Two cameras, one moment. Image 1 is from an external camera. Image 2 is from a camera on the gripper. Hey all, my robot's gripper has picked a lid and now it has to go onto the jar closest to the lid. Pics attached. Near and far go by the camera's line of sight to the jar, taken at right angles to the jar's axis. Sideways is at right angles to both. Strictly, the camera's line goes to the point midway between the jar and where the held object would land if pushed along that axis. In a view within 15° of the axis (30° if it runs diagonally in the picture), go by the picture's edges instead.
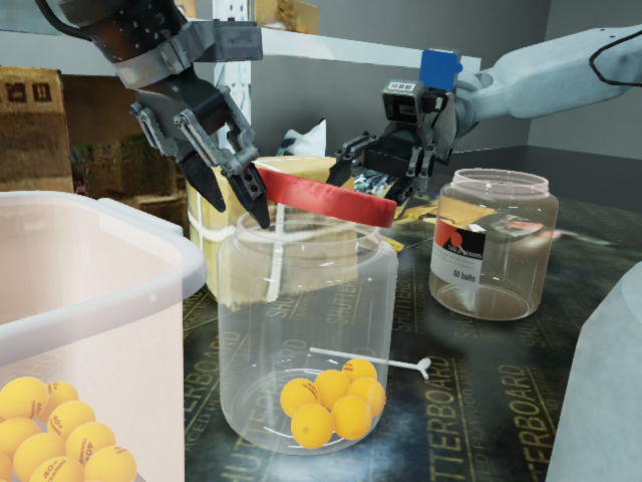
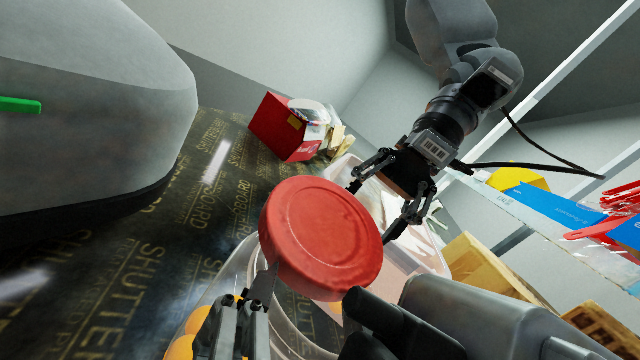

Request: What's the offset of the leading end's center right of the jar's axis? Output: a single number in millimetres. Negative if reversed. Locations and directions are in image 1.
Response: +10.9
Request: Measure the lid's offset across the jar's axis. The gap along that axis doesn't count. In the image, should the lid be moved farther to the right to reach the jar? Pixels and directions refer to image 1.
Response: No
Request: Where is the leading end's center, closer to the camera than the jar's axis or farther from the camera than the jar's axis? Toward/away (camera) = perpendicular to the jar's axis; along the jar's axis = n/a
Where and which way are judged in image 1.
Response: Closer
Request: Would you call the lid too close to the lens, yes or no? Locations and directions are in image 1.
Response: Yes
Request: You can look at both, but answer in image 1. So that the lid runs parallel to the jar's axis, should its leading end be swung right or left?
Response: Right
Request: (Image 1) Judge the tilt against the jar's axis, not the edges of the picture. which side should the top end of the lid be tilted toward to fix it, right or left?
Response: left
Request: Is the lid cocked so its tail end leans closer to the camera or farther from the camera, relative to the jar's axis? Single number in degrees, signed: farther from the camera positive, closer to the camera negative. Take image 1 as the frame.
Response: +11
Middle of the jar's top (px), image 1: [309, 221]
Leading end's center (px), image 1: [321, 209]
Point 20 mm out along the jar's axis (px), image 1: [309, 201]
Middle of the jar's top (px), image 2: [326, 275]
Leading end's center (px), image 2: [319, 233]
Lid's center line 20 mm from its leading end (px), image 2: [329, 223]
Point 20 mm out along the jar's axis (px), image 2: [338, 263]
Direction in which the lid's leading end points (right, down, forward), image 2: [-0.46, 0.67, 0.58]
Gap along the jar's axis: 21.1 mm
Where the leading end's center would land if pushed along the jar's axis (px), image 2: [308, 246]
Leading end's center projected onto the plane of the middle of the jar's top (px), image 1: [320, 232]
